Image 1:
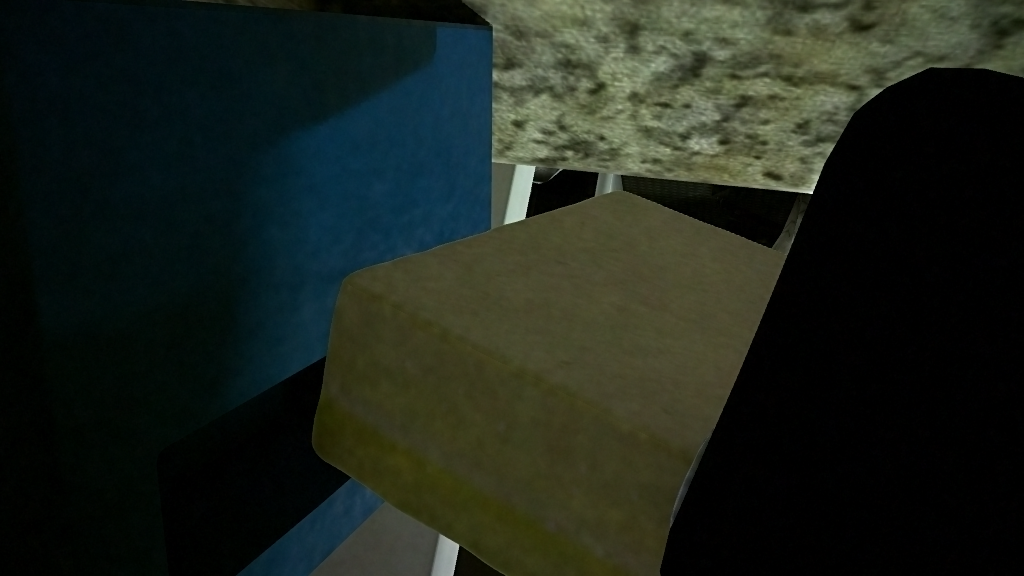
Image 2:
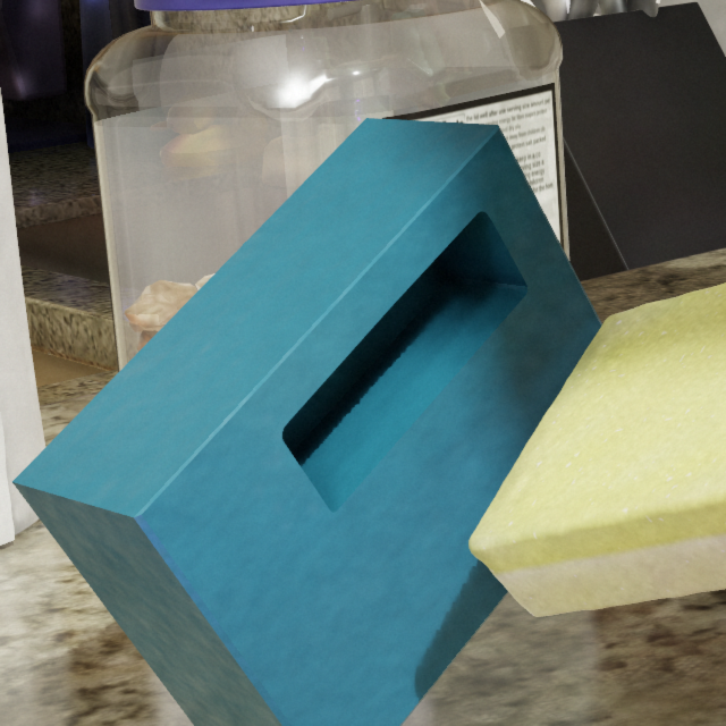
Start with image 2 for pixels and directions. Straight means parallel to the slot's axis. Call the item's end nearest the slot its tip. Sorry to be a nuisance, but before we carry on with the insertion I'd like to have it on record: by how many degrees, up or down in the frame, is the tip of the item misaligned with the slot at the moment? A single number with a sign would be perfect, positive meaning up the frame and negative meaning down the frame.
-17.2°
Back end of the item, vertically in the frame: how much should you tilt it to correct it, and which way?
17.2°, down
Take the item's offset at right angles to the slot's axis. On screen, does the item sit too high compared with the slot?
No
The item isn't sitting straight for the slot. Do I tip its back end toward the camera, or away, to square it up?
Away
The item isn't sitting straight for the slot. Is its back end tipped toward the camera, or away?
Toward
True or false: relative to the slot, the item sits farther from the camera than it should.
True
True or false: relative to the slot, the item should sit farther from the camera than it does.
False
